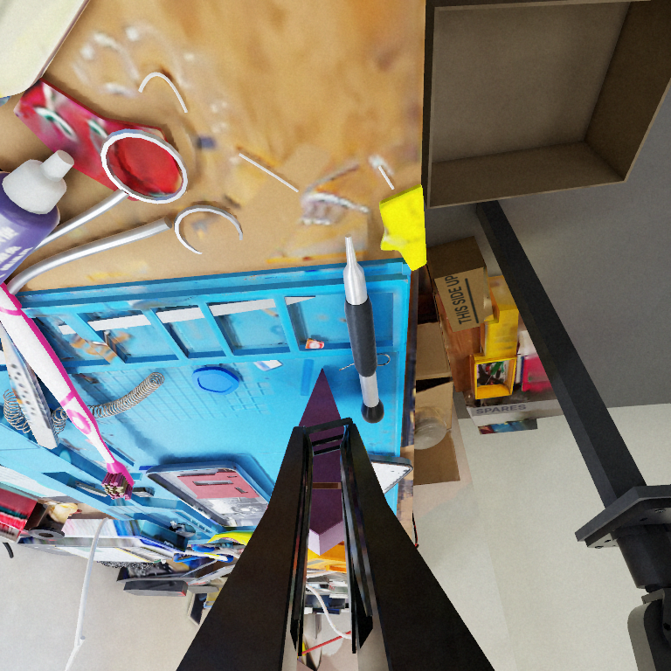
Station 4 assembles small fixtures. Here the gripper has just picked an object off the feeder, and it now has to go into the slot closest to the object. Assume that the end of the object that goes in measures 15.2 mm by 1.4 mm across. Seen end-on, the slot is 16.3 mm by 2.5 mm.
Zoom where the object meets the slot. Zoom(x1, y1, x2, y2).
zoom(260, 340, 420, 500)
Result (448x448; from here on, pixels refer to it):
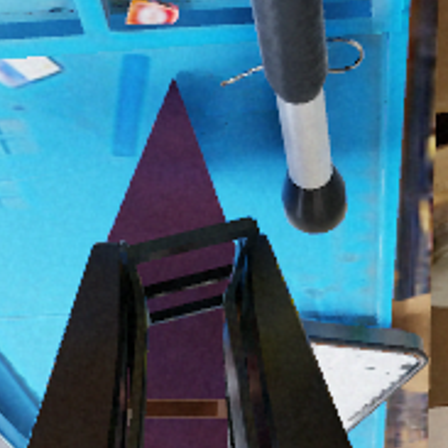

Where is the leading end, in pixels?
[190, 310]

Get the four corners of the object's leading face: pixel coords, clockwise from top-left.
[139, 318], [238, 292], [240, 302], [141, 328]

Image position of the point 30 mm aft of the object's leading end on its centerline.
[191, 244]

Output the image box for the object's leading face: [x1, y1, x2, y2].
[139, 292, 240, 328]

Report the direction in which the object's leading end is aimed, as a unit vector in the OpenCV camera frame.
[-0.02, 0.51, 0.86]

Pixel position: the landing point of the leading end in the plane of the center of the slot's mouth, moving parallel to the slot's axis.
[188, 392]

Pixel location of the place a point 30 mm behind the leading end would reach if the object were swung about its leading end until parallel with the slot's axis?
[192, 203]

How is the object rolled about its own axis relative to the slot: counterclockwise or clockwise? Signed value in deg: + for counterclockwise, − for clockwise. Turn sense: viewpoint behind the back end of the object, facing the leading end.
15

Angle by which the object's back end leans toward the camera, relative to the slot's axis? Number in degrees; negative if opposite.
9

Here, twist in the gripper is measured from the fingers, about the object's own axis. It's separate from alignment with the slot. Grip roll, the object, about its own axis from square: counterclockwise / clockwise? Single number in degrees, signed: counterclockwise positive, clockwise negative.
14

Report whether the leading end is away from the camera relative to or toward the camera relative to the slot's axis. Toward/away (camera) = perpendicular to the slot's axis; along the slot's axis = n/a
Away

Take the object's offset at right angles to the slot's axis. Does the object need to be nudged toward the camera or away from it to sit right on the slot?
Toward it

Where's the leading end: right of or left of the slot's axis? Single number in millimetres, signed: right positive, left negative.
4

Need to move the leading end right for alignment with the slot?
No
